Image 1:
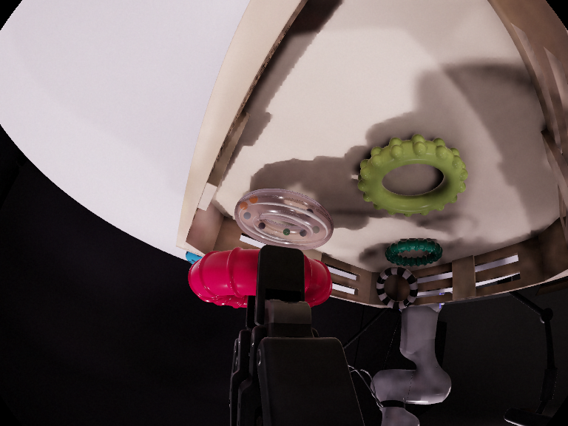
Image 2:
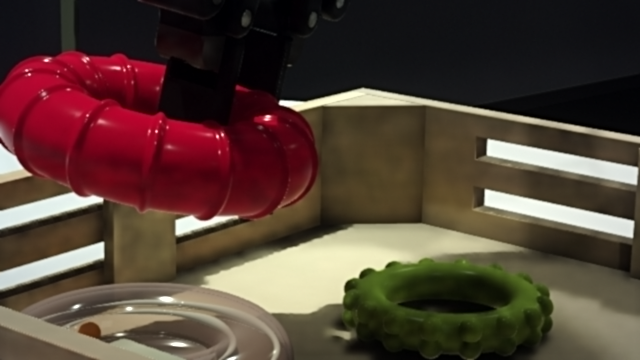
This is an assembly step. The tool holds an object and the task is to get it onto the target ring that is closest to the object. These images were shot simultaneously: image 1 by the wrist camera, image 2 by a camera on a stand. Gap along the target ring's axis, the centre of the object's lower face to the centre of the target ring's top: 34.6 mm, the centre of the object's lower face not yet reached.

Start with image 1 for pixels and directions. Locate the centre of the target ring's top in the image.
(280, 235)
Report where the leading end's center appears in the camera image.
(261, 265)
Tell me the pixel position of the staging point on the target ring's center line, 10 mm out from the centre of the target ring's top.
(277, 246)
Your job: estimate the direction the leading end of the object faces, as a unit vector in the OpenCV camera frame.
[0.01, -0.87, 0.49]
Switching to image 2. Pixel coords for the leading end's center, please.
(148, 177)
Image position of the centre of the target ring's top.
(141, 321)
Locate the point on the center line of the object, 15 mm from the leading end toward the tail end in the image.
(158, 128)
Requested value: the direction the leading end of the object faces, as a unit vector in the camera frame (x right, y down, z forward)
[-0.22, 0.94, 0.25]
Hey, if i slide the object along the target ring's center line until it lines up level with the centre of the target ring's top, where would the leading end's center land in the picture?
(149, 290)
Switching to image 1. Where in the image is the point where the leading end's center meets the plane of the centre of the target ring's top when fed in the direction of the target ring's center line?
(272, 221)
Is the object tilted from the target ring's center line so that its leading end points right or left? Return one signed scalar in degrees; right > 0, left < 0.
-11
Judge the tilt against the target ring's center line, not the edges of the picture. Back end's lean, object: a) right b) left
a
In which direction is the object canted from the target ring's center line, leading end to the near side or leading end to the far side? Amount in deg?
4° to the far side
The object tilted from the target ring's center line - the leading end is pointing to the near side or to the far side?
Far side
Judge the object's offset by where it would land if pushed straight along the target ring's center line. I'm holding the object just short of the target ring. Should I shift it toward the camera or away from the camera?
I should shift it away from the camera.
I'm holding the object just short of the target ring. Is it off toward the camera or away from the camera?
It's off toward the camera.
